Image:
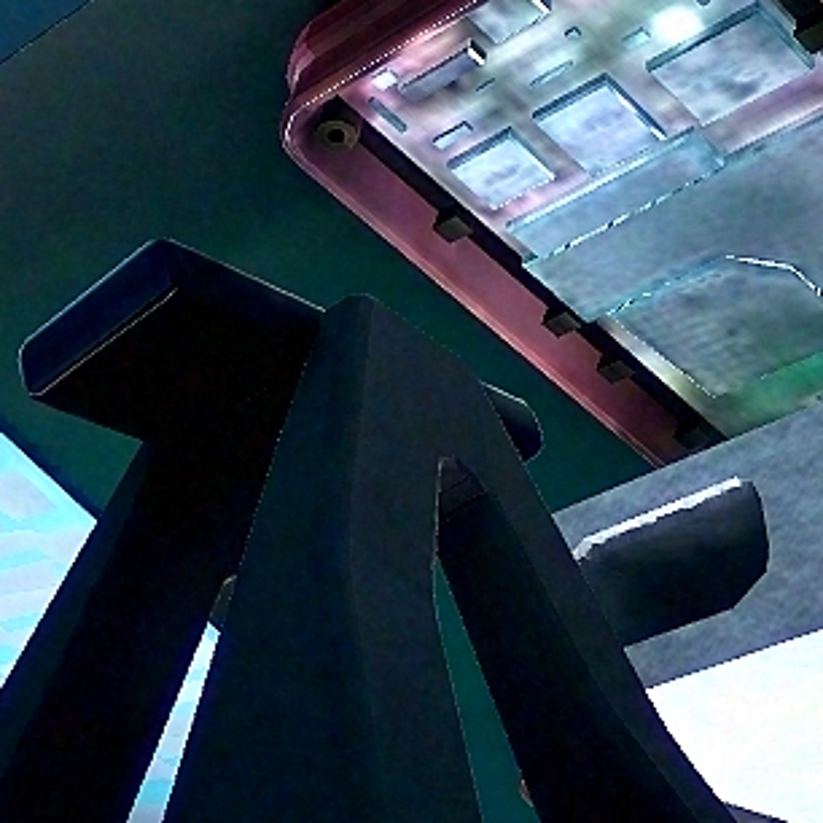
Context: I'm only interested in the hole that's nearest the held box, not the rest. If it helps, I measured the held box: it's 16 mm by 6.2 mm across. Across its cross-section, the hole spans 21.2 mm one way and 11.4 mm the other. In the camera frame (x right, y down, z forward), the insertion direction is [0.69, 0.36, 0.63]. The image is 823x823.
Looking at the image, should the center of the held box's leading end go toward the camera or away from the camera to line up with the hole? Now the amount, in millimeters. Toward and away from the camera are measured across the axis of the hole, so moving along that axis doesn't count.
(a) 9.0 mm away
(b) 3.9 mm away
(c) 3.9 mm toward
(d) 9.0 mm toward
d

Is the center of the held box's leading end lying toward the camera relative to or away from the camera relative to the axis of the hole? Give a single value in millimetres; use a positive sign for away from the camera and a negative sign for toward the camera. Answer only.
9.0

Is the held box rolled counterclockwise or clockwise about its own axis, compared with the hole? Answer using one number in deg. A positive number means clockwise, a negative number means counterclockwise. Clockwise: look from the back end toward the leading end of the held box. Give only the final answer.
-12

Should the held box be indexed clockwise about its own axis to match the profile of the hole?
Yes

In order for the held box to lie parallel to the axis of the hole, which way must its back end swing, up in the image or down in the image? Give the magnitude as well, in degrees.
Up, 1 degree

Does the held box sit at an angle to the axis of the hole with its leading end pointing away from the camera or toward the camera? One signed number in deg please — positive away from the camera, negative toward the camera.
5

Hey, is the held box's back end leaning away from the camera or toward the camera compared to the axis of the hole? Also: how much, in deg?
Toward, 5 degrees

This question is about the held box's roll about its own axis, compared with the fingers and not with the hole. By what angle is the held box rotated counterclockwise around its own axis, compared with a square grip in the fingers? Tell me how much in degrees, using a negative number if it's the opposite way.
6

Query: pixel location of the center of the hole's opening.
(666, 568)

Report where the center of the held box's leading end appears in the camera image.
(475, 472)

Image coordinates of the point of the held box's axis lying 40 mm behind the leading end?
(147, 339)

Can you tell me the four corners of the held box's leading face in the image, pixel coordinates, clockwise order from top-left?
(399, 492), (536, 399), (556, 451), (416, 545)

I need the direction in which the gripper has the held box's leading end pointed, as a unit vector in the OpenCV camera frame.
[0.63, 0.33, 0.70]

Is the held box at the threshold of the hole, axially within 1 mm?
No

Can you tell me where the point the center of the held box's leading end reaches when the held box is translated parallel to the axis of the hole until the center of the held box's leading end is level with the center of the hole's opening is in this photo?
(599, 526)

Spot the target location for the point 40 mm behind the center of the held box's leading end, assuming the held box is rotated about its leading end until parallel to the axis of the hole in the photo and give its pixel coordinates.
(121, 320)

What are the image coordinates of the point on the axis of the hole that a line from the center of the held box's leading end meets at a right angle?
(541, 515)

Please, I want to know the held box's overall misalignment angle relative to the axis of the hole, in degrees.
5 degrees
